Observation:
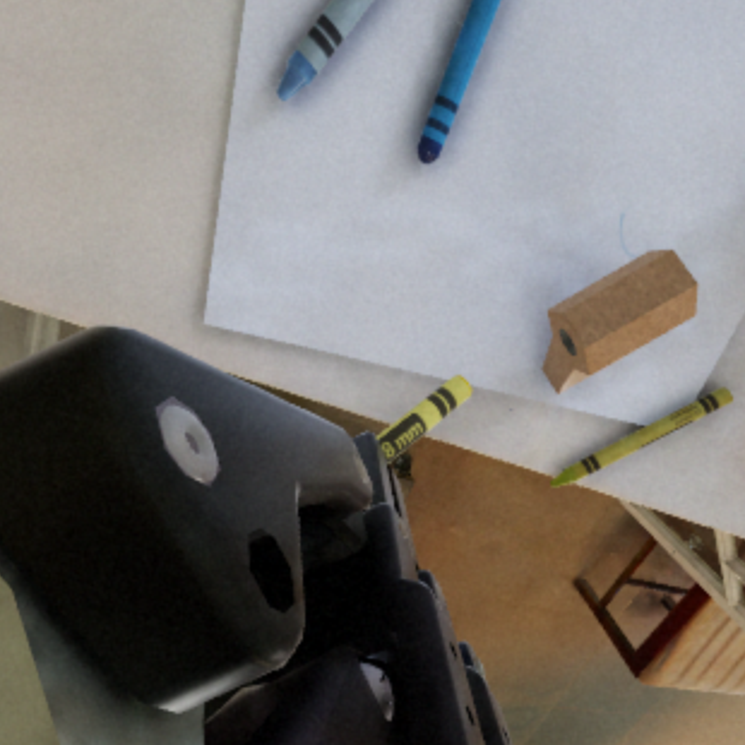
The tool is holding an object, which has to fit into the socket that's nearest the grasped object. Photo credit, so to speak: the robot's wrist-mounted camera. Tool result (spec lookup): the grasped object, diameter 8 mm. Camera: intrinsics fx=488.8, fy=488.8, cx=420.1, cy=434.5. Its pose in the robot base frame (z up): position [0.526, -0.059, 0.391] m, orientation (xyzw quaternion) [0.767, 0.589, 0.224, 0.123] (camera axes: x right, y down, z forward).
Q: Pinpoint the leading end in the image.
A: (463, 385)
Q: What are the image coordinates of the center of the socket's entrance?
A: (567, 342)
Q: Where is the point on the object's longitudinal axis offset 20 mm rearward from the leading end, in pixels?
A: (416, 422)
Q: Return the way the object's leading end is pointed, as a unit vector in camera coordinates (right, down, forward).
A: [0.71, -0.58, 0.39]
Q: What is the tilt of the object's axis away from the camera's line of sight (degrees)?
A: 59.8
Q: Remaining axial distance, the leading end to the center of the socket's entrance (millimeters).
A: 36 mm
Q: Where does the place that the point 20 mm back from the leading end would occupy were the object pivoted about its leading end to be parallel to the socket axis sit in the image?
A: (407, 417)
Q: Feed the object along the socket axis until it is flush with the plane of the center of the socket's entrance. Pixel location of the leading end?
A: (567, 325)
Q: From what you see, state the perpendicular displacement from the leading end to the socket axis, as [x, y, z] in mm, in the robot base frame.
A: [7.4, 2.1, -4.7]
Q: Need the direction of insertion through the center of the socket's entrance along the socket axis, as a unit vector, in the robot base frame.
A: [-0.27, 0.96, 0.00]
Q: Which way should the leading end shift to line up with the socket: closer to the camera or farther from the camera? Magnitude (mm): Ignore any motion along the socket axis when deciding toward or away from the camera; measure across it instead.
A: Unclear from this view: probably between 1 mm farther and 12 mm farther. A closer look or another angle would help.
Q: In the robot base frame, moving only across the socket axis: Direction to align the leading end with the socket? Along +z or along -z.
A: -z
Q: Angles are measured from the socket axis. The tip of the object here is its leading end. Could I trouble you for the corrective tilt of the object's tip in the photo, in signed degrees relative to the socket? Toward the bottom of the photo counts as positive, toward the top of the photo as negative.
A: +8.1°
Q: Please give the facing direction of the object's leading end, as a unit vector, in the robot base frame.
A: [-0.16, 0.87, -0.46]
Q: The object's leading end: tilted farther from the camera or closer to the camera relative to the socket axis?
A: Farther
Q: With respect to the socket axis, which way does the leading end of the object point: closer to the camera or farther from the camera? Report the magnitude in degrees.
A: 26.7 degrees farther
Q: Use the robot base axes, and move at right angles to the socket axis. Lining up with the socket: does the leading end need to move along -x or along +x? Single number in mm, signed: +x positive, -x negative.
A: 7
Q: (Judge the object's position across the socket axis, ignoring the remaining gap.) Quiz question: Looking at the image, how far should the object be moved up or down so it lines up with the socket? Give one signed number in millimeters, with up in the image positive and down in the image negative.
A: -5 mm
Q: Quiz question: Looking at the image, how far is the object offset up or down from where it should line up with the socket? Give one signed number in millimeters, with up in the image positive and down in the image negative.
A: +5 mm
